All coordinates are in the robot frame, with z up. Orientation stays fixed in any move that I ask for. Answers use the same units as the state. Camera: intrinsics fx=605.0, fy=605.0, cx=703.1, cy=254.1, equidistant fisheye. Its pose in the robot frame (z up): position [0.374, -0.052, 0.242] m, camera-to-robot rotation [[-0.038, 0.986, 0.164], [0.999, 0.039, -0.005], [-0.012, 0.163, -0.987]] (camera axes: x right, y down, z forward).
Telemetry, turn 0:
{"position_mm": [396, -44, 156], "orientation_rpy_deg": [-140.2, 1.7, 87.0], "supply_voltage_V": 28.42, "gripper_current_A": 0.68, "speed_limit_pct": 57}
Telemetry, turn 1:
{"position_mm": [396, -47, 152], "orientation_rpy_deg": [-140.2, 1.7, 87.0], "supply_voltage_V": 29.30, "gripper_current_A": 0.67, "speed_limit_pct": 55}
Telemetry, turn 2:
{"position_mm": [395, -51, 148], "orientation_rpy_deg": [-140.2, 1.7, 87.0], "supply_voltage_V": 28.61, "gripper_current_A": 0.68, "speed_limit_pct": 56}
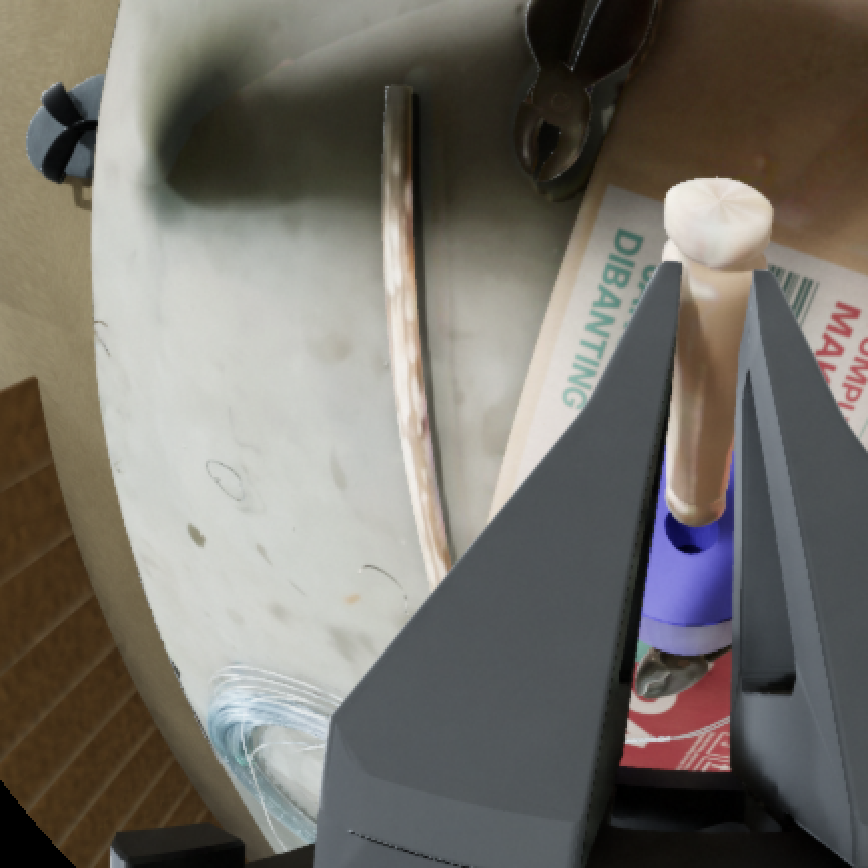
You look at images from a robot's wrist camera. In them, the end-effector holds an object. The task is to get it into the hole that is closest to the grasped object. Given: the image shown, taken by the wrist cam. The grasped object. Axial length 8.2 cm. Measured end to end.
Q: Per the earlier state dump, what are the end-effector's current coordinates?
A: [395, -51, 148]
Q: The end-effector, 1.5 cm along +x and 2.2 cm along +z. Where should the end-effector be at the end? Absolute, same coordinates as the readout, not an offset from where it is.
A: [410, -51, 170]
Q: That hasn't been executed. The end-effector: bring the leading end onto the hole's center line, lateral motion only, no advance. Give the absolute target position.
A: [392, -51, 144]
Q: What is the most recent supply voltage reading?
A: 28.61 V
